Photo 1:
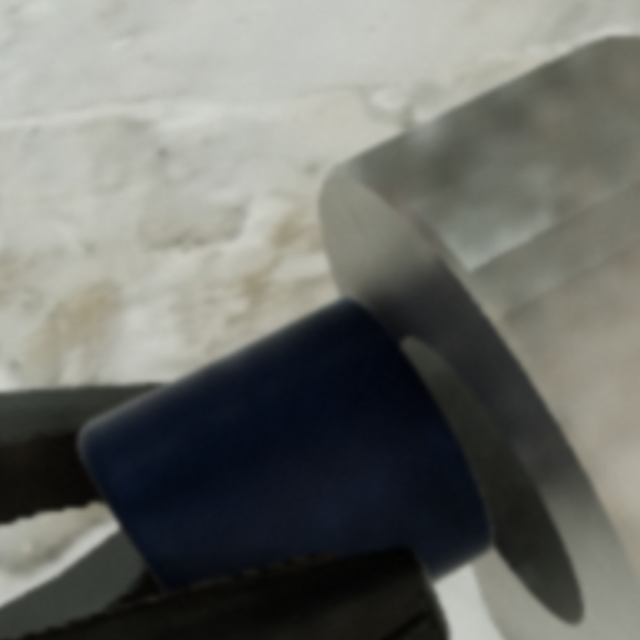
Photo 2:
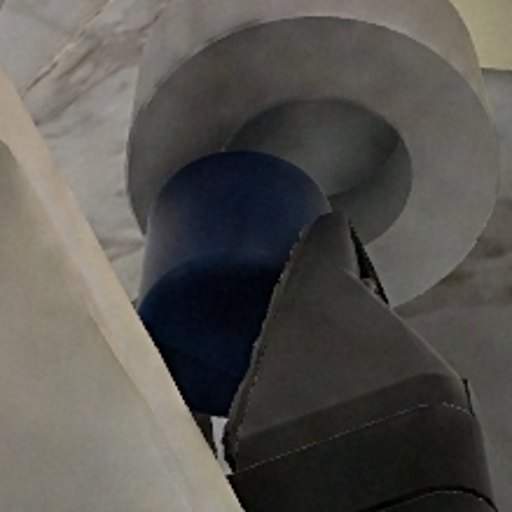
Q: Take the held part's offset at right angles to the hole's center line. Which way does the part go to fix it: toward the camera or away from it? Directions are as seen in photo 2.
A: Toward the camera, 7.3 mm.
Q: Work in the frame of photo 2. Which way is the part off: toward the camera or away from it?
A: Away from the camera, 7.3 mm.
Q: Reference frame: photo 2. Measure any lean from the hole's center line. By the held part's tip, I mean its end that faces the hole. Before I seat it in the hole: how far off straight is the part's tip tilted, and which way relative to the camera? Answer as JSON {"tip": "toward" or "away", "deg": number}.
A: {"tip": "away", "deg": 2}
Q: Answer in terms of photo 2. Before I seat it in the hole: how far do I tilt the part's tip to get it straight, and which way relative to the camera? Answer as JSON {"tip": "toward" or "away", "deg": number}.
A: {"tip": "toward", "deg": 2}
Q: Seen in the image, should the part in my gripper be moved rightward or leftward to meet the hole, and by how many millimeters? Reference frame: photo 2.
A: Rightward, 10.4 mm
